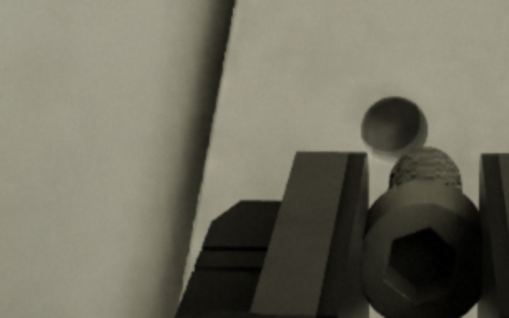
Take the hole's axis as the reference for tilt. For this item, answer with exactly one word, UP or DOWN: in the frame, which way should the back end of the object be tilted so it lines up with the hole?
UP
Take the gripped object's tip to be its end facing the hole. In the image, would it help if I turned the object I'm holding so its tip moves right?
No
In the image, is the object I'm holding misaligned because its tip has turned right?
Yes
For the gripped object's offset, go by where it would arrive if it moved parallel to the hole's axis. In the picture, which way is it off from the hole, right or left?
right
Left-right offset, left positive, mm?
-0.7 mm
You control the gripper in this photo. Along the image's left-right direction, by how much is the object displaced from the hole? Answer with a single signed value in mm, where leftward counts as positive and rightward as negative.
-0.7 mm
